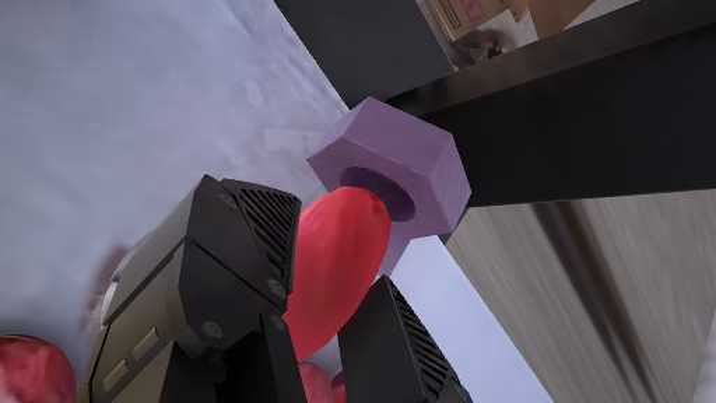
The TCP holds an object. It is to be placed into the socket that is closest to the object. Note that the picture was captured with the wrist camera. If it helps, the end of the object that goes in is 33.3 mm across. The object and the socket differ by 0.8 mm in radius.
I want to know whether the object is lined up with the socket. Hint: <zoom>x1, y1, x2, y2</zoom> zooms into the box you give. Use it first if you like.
<zoom>210, 80, 470, 340</zoom>
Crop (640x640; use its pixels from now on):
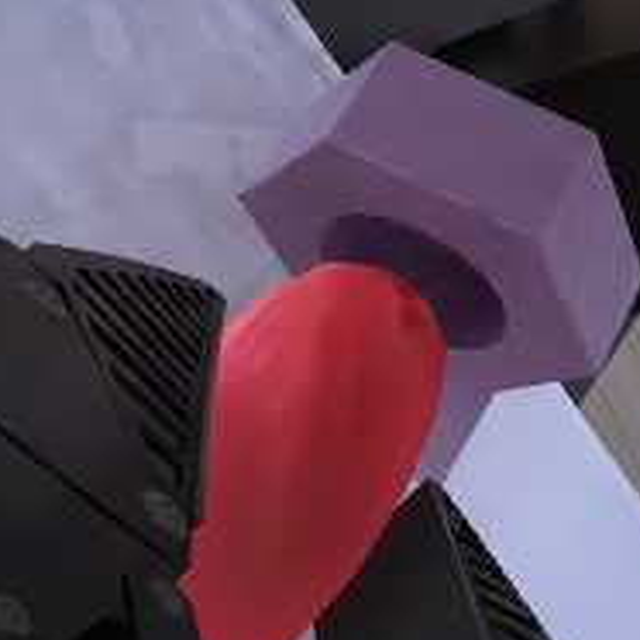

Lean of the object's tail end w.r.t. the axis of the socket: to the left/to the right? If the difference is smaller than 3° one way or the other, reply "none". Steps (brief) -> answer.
Leading end at (403, 286)
50 mm back along its center line: (200, 554)
If it were straight, that would be at (233, 570)
The difference has a component of 38.1 px to the left
At about 7.18 px/mm, that's 38.1 / 7.18 = 5.3 mm
Its tail end leans asin(5.3 / 50) = 6° that way, so its leading end points to the right
Answer: Left

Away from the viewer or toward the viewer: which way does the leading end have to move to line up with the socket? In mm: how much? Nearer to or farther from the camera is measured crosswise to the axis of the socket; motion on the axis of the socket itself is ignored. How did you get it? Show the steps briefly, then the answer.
Leading end at (403, 286), socket at (410, 285)
Gap along the axis ≈ 5.8 mm
Pushed straight in, it lands at (420, 258)
Its miss has a component of 28.1 px toward the viewer
Scale that way ≈ 2.94 px/mm
Offset = 28.1 / 2.94 = 9.6 mm
Answer: Away, 9.6 mm

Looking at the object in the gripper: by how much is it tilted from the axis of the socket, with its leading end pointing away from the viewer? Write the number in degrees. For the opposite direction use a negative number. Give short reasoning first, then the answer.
If it were straight, the object would be seen about 63° from end-on
It's seen about 76° from end-on
Its tail end leans 76 - 63 = 13° away from the viewer, so its leading end points toward the viewer
Answer: -13
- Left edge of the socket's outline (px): (319, 231)
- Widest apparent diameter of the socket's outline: 210 px
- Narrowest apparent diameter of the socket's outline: 97 px
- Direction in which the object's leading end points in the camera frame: [0.59, -0.78, 0.22]
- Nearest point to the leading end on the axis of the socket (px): (394, 312)
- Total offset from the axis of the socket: 9.6 mm
